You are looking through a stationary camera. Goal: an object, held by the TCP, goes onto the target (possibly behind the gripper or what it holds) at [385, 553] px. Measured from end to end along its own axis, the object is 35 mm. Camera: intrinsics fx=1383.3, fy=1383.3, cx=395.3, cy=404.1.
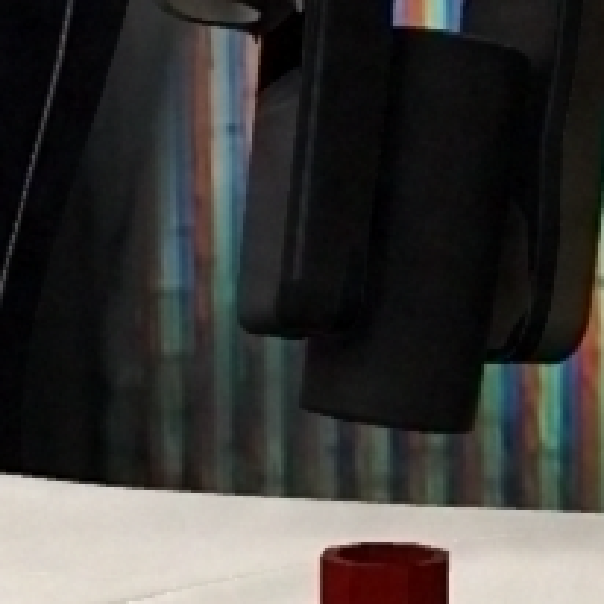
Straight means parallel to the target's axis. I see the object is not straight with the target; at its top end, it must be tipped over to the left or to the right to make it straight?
It must be tipped to the left.

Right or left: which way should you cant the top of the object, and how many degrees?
Left, 9 degrees
